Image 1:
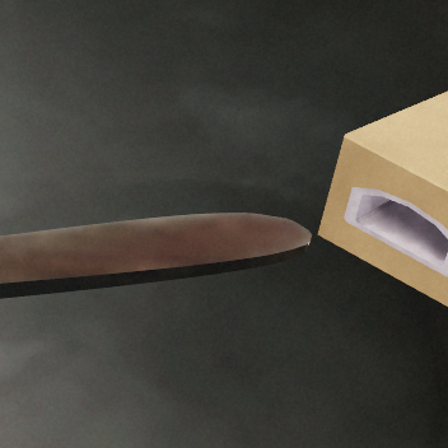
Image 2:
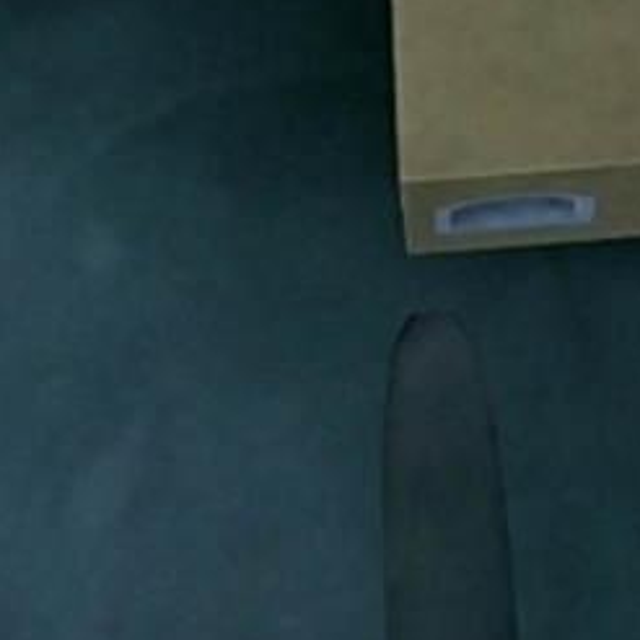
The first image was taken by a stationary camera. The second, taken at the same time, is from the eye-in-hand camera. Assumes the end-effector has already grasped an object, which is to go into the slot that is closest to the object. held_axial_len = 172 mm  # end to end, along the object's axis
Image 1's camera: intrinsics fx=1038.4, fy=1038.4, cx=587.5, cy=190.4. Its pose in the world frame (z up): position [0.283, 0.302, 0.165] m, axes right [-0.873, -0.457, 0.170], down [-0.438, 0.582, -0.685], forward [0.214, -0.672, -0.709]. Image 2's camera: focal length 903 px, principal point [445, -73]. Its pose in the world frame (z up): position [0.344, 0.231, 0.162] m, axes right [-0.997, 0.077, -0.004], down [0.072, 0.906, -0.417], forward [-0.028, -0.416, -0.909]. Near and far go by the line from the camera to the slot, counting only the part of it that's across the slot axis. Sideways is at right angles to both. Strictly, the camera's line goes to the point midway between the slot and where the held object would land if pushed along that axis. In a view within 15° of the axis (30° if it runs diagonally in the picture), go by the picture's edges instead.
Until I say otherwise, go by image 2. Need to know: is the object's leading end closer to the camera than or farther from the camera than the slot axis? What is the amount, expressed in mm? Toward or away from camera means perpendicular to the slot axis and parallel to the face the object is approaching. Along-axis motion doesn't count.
Farther, 1.7 mm
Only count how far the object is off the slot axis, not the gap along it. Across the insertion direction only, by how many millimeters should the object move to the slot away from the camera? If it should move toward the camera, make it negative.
-1.7 mm
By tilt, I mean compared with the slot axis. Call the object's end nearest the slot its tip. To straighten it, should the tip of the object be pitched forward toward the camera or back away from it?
The tip should be pitched forward toward the camera.
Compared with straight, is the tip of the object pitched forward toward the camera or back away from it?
The tip is pitched back away from the camera.
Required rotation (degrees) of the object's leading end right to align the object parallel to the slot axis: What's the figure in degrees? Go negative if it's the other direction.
+0.8
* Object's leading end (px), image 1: [295, 230]
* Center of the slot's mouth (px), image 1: [403, 226]
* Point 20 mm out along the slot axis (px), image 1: [319, 277]
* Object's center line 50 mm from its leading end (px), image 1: [1, 259]
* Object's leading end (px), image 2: [432, 317]
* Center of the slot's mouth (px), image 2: [515, 211]
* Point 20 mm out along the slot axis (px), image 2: [540, 396]
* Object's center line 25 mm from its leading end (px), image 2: [446, 565]
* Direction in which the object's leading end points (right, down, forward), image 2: [-0.06, -0.43, 0.90]
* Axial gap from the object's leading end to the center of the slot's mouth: 10.4 mm
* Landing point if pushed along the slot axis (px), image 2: [427, 228]
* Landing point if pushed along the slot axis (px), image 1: [340, 206]
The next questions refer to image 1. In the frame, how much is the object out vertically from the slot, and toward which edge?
6.8 mm, toward the top edge
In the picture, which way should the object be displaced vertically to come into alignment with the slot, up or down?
Down
